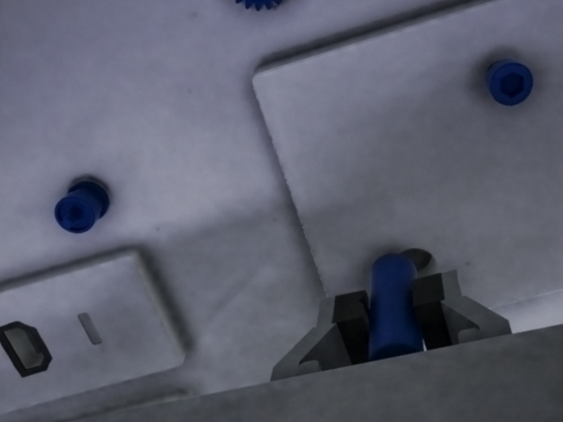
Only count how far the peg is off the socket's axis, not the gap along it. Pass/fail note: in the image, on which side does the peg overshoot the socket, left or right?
Left

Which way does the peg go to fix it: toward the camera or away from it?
Away from the camera, 3 mm.

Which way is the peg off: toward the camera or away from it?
Toward the camera, 3 mm.

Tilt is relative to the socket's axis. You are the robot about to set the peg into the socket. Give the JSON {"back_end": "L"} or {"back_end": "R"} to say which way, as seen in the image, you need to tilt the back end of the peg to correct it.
{"back_end": "R"}

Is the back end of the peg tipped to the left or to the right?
left

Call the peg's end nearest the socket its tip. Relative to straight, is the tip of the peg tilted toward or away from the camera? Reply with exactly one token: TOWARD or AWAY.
TOWARD
